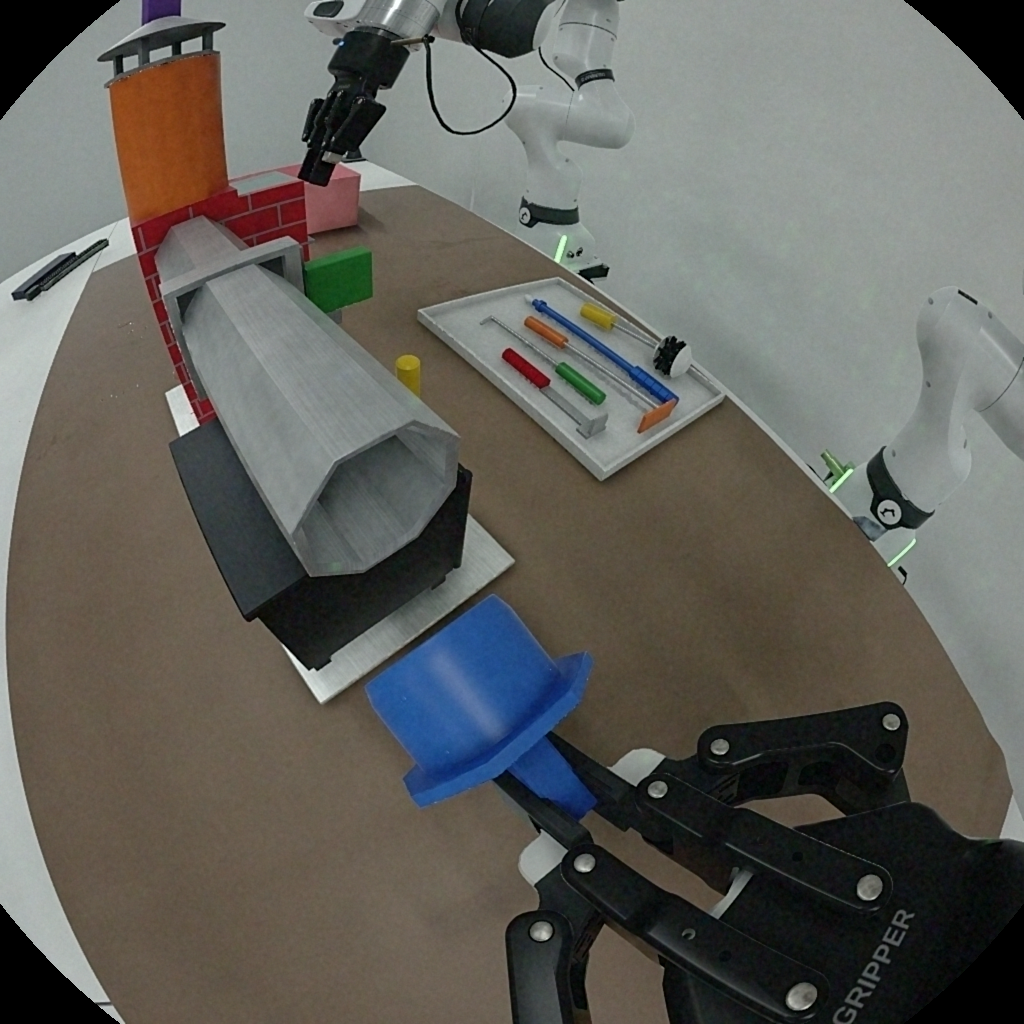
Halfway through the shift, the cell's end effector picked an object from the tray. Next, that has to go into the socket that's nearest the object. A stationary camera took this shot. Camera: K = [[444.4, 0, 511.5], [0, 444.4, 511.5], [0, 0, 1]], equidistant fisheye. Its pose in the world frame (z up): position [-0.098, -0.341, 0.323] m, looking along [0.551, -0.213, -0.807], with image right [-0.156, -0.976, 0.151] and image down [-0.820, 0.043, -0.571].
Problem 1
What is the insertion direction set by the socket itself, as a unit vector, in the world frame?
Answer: [0.83, 0.56, 0.00]

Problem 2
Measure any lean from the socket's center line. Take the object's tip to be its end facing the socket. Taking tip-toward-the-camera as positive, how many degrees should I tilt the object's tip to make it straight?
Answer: -14 degrees

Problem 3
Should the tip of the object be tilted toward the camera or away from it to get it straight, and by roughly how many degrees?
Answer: Away from the camera, 14°

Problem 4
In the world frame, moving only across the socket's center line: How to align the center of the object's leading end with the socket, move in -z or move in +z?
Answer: +z

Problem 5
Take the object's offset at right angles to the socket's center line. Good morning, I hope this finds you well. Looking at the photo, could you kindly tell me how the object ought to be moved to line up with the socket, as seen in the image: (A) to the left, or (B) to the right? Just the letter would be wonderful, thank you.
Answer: B

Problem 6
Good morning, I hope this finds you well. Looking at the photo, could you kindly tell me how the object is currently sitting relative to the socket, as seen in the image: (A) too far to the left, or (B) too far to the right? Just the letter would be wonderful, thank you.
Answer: A

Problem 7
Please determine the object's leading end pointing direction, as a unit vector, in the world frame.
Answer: [0.81, 0.53, 0.25]

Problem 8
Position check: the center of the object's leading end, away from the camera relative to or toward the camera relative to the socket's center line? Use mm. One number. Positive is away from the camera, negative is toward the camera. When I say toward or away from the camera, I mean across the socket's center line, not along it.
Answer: 9.0

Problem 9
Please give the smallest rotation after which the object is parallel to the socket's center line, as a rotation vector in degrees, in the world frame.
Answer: [-8, 12, 1]

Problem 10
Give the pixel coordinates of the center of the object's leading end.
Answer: (429, 640)

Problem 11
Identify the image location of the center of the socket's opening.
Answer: (383, 507)

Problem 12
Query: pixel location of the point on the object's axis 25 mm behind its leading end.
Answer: (482, 709)

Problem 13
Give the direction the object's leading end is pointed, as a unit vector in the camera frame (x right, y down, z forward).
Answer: [-0.60, -0.79, 0.14]

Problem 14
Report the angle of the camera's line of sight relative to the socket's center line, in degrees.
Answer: 59°

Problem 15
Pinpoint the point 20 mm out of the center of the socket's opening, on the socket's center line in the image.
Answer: (423, 553)

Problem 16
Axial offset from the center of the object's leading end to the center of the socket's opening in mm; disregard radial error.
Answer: 37.4 mm

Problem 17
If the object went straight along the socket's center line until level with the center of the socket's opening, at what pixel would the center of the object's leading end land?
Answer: (355, 549)
